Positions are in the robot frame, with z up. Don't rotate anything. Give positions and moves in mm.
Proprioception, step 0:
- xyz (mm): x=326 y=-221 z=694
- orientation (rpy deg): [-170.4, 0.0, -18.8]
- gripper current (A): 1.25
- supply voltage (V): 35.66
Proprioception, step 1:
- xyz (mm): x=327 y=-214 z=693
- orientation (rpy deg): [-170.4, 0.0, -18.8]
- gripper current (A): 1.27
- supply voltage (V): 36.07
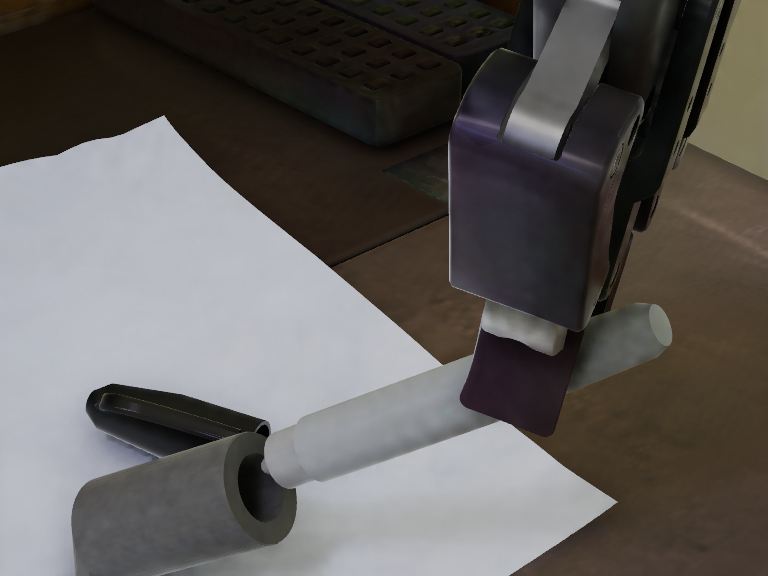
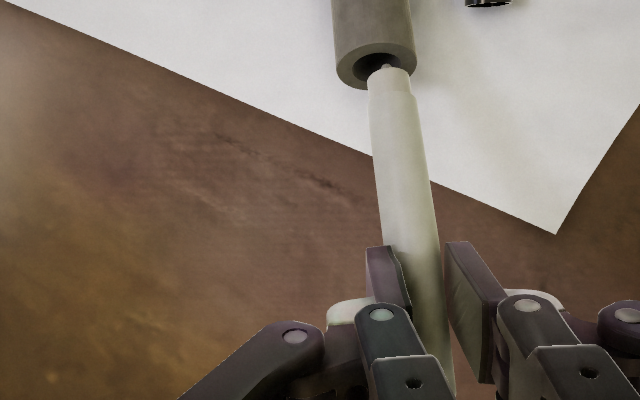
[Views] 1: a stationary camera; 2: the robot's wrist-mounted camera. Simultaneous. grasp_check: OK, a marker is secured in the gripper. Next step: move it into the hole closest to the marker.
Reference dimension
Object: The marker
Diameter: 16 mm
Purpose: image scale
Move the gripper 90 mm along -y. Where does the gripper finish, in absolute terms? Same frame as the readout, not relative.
x=327 y=-304 z=693

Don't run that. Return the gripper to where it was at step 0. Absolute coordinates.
x=326 y=-221 z=694
